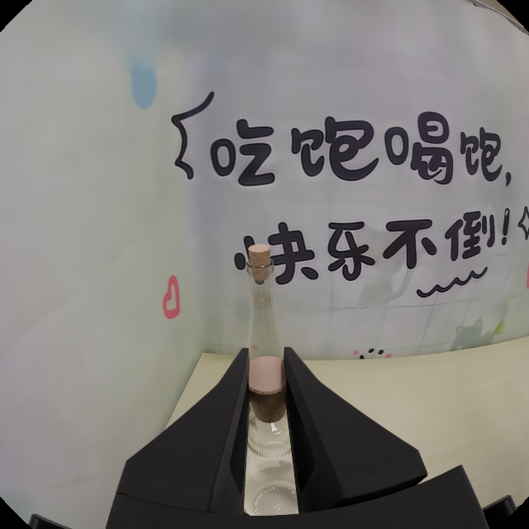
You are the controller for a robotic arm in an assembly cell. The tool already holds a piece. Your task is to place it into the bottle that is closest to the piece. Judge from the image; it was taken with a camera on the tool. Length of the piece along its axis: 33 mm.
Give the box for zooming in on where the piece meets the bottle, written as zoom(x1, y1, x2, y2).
zoom(200, 350, 330, 480)
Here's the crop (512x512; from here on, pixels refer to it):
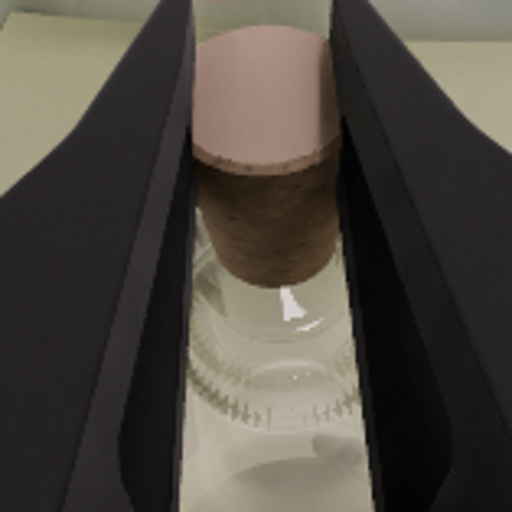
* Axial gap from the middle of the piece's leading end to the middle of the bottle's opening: 2.6 mm
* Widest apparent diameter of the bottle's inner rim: 167 px
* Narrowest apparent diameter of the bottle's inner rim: 135 px
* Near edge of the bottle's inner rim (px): x=287, y=367
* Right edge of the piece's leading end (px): x=337, y=234
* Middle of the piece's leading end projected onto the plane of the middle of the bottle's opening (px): x=276, y=249
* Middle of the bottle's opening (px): x=281, y=296
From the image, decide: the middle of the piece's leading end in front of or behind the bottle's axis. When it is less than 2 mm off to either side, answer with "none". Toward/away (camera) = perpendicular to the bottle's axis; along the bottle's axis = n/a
Behind
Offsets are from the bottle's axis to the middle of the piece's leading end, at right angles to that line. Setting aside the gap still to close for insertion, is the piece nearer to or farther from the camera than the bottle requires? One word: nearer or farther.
farther
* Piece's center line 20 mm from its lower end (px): x=269, y=158
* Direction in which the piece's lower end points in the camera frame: [0.05, 0.91, 0.41]
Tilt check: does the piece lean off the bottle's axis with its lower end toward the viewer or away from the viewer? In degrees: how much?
1 degree away
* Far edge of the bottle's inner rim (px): x=276, y=230
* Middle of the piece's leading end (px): x=275, y=240
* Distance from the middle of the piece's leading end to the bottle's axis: 7.9 mm
